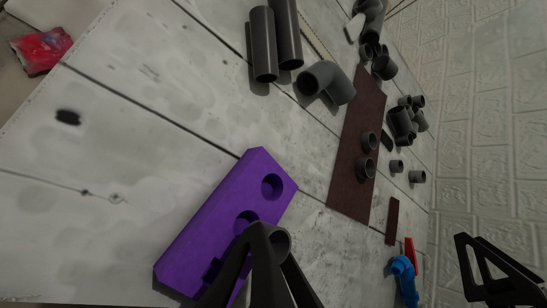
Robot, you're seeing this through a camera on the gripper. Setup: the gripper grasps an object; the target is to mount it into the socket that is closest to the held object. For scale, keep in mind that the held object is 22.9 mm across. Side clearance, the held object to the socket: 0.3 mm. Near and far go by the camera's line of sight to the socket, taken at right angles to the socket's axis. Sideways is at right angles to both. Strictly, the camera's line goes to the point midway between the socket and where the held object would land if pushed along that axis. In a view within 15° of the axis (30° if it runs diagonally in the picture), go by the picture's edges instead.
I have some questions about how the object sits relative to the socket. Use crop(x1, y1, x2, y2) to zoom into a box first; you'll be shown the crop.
crop(200, 180, 300, 280)
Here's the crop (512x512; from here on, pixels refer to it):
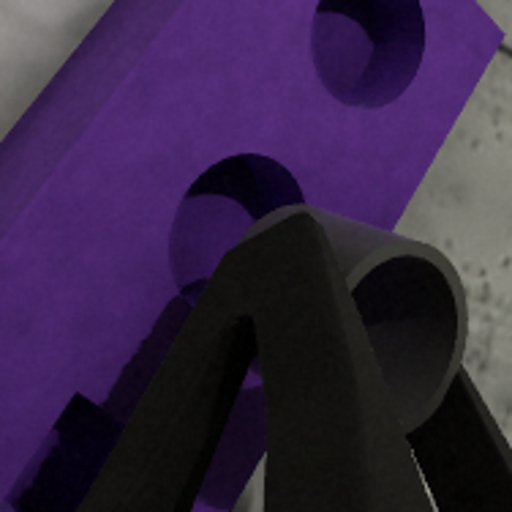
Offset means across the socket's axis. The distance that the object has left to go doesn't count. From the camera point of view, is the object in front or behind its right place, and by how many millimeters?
Behind, 3 mm
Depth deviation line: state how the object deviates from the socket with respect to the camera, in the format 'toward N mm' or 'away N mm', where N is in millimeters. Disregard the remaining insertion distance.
away 3 mm
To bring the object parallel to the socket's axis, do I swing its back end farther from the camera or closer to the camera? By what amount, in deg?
1° closer
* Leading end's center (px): [290, 289]
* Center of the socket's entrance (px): [241, 235]
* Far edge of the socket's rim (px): [300, 260]
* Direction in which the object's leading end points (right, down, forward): [-0.61, 0.07, 0.79]
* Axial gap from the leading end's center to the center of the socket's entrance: 13 mm
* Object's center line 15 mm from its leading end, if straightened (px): [353, 317]
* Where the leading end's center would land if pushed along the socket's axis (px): [243, 268]
